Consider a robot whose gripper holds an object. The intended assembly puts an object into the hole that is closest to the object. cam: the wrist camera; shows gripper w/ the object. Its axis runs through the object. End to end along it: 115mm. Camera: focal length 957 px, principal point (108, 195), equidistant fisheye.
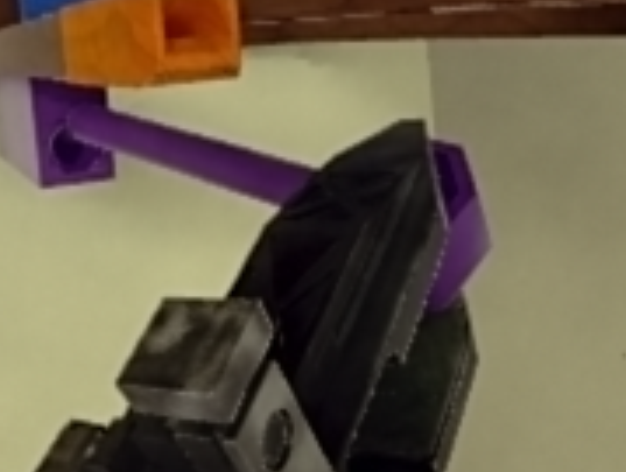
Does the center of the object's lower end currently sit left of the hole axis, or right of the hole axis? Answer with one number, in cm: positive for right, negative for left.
0.0

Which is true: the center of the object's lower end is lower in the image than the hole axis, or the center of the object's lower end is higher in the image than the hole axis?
higher

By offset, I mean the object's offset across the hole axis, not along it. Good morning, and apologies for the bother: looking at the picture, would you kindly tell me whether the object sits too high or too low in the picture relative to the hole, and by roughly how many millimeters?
Too high, by 7 mm

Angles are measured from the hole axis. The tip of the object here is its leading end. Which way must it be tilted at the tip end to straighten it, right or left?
right

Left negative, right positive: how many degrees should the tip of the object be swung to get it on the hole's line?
21°

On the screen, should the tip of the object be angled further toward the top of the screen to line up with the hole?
No

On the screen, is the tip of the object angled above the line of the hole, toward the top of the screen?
Yes
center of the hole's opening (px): (75, 146)
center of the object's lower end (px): (78, 119)
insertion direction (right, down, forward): [-0.23, -0.13, 0.96]

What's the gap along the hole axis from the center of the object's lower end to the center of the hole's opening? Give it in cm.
Can't tell exactly from nearly end-on: roughly 0 to 1.7 cm. A look from the side would help.
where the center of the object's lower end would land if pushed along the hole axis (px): (75, 118)
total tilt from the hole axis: 22 degrees
